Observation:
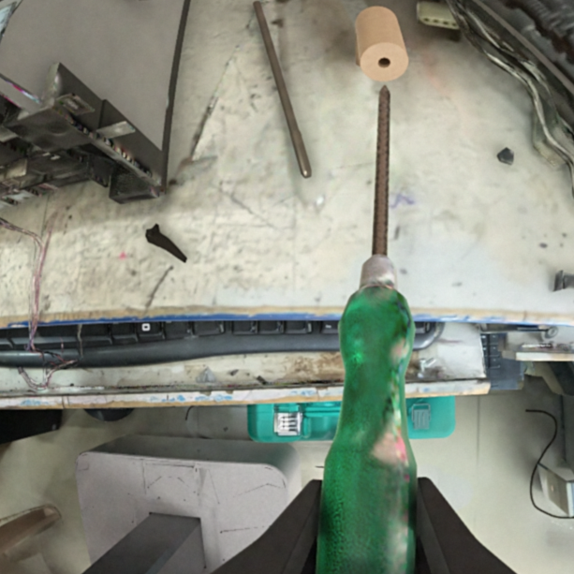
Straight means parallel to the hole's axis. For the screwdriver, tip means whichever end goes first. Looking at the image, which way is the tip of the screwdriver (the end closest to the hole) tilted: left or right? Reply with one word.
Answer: right
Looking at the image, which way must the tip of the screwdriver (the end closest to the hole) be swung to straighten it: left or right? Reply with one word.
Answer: left
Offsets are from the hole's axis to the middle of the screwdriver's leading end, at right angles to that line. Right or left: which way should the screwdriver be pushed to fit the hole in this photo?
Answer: It should be pushed to the right.
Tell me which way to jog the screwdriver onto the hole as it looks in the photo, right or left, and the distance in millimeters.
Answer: Right, 2 millimeters
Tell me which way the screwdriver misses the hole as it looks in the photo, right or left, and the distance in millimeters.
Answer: Left, 2 millimeters
